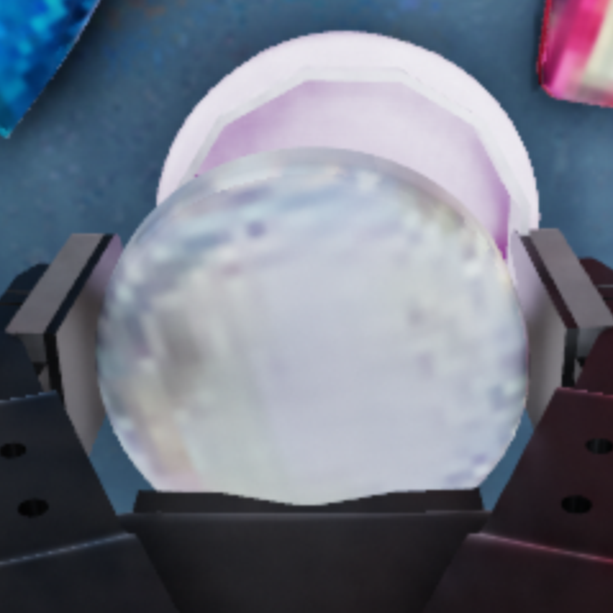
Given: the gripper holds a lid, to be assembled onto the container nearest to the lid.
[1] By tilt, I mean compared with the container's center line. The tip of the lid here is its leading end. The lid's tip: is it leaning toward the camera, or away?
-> toward
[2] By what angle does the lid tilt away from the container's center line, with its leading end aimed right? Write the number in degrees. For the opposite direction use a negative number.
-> +1
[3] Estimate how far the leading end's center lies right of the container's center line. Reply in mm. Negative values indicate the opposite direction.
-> -6.3
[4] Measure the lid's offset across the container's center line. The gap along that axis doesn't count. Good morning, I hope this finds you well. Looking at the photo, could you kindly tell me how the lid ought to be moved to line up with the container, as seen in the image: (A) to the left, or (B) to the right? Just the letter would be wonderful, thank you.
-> B
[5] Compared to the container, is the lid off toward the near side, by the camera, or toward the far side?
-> Toward the far side, 12.4 mm.
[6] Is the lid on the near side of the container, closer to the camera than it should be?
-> No
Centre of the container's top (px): (349, 250)
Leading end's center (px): (313, 347)
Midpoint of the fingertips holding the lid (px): (315, 296)
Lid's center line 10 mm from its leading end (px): (312, 381)
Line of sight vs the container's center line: 16°
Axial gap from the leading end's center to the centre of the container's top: 5.5 mm
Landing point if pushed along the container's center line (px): (312, 334)
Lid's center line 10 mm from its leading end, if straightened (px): (313, 373)
